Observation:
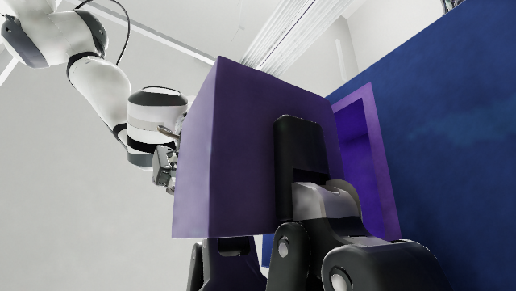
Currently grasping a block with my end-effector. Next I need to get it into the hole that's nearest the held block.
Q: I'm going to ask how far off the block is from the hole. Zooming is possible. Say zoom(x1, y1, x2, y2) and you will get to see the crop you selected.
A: zoom(200, 0, 490, 290)
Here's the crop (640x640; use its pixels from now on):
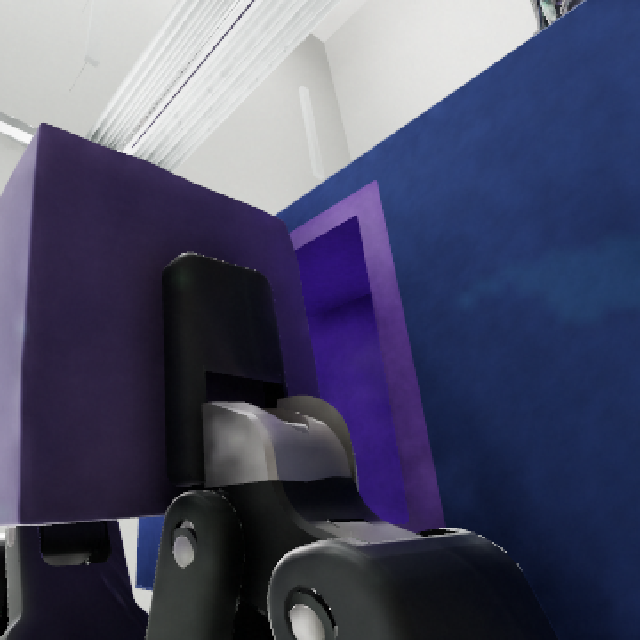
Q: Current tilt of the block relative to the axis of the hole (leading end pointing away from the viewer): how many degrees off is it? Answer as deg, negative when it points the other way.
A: 3
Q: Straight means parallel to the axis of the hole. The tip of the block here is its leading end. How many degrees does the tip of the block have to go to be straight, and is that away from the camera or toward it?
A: 3°, toward the camera
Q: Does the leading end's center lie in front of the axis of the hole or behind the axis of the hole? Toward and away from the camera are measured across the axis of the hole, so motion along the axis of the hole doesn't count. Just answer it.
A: Behind
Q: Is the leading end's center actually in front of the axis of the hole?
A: No
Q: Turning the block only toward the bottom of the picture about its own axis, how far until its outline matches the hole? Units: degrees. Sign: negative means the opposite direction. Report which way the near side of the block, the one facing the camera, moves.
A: 0
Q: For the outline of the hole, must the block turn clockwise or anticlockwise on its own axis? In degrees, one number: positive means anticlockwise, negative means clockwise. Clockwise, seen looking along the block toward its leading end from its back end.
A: 0
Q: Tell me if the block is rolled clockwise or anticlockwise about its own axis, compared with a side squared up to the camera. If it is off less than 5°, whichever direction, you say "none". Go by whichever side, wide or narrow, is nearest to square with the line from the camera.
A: Anticlockwise
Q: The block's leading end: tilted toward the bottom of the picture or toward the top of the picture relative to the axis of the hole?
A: Up
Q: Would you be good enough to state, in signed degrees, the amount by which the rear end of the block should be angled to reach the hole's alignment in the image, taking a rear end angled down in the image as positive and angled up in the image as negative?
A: -6°
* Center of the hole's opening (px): (264,384)
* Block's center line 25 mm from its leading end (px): (138,368)
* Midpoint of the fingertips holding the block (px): (123,313)
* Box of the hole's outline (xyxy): [187, 212, 420, 527]
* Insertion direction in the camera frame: [0.85, 0.27, 0.45]
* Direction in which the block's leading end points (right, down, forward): [0.86, 0.15, 0.49]
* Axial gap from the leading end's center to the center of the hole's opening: 5.1 mm
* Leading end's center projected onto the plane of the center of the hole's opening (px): (235,382)
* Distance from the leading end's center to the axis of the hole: 10.5 mm
